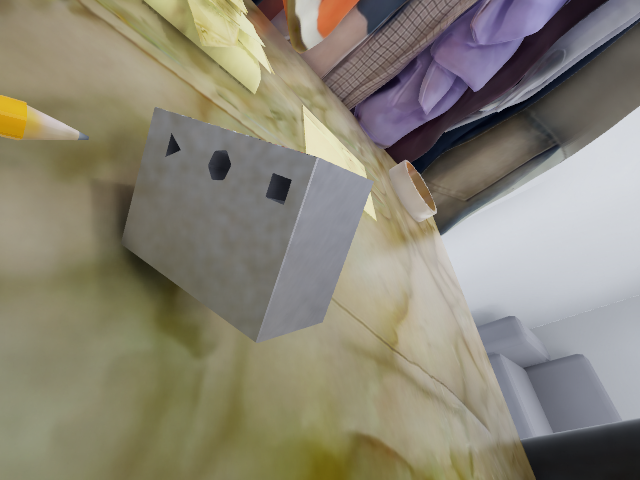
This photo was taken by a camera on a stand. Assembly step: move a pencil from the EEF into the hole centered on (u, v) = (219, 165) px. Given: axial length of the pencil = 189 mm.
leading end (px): (88, 138)
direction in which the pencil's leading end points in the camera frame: [0.63, 0.06, 0.77]
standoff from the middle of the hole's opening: 28 mm
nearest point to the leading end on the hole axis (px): (112, 135)
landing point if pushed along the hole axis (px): (195, 165)
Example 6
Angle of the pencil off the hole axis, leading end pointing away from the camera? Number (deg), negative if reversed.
-8
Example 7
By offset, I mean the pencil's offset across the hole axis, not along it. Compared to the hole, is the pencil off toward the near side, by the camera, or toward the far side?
Toward the far side, 10 mm.
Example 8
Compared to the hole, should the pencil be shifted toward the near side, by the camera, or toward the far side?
Toward the near side, 10 mm.
